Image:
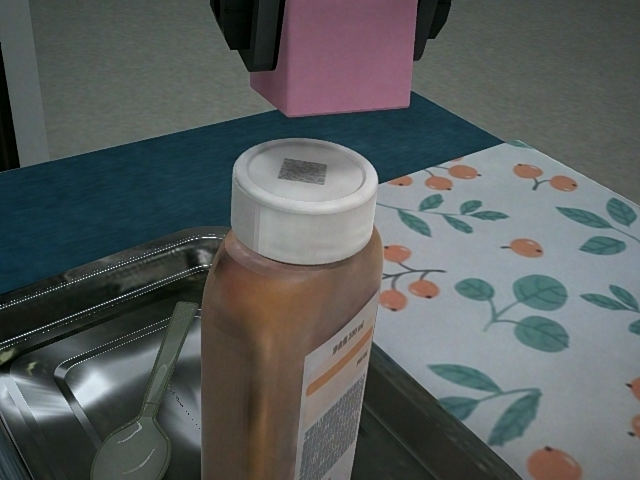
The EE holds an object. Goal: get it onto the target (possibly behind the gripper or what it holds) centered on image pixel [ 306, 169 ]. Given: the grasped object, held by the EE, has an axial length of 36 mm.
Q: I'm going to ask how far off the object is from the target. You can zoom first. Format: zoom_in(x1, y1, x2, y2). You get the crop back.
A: zoom_in(120, 0, 500, 380)
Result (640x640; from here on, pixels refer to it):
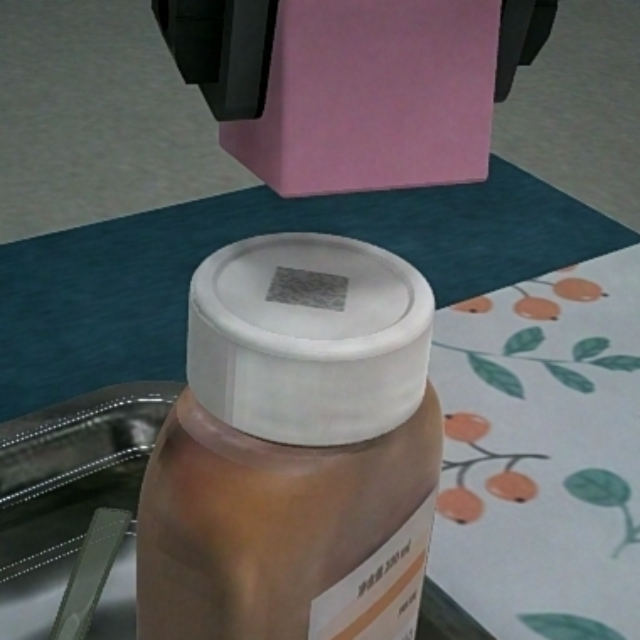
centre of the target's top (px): (313, 286)
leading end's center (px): (350, 164)
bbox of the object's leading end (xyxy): [217, 134, 493, 199]
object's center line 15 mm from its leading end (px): (353, 71)
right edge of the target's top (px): (436, 297)
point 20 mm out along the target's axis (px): (322, 174)
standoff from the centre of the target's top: 18.2 mm
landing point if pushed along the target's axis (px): (341, 262)
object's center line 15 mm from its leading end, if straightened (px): (359, 75)
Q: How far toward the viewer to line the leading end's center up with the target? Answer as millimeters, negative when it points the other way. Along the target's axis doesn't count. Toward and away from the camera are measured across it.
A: 9.0
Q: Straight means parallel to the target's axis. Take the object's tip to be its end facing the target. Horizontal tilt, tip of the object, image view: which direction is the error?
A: Right
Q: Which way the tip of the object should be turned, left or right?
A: It should be turned to the left.
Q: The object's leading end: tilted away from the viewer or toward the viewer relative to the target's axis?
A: toward
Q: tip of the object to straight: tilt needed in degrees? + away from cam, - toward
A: +9°
